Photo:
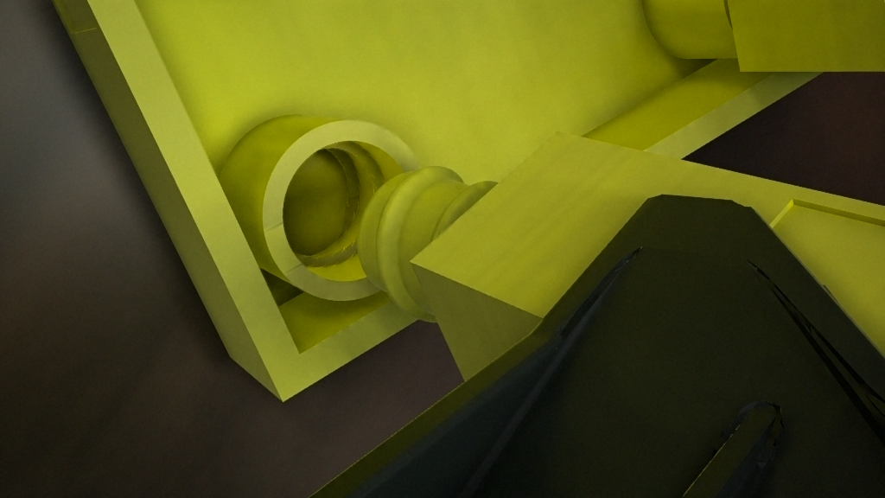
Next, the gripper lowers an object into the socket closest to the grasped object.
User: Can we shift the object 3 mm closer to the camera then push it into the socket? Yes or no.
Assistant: No. Tilt the object's rear end 3° up in the image and 13° closer to the camera, pivoting on its leading end. Then make that move, and push it straight in.
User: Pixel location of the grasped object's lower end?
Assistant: (406, 231)
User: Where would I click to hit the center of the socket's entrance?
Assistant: (349, 211)
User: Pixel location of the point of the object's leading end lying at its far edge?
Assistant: (449, 244)
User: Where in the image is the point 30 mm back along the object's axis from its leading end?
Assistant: (542, 284)
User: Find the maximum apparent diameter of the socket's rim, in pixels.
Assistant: 142 px
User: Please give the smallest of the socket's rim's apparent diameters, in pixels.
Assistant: 128 px
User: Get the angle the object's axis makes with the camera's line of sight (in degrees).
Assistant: 43°
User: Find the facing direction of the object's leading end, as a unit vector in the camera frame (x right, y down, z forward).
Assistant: [-0.66, -0.26, 0.71]
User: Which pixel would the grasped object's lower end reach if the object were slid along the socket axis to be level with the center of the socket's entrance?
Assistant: (362, 218)
